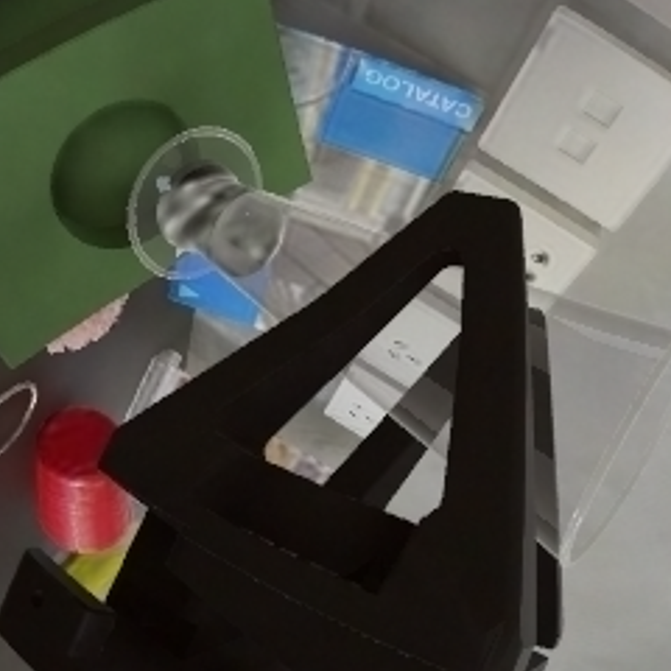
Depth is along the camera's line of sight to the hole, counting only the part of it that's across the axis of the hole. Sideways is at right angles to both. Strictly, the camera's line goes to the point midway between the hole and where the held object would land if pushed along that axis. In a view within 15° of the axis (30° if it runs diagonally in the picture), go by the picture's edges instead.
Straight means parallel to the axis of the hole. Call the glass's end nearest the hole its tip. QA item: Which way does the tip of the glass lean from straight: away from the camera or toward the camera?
The tip leans 2° away from the camera.

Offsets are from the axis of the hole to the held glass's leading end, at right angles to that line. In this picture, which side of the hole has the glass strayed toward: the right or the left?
It has strayed toward the right.

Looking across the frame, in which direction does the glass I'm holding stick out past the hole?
To the right.

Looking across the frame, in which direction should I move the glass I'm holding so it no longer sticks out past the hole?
To the left.

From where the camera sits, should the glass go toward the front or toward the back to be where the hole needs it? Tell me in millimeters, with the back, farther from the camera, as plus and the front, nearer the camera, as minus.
-12 mm

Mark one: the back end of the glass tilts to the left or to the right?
right
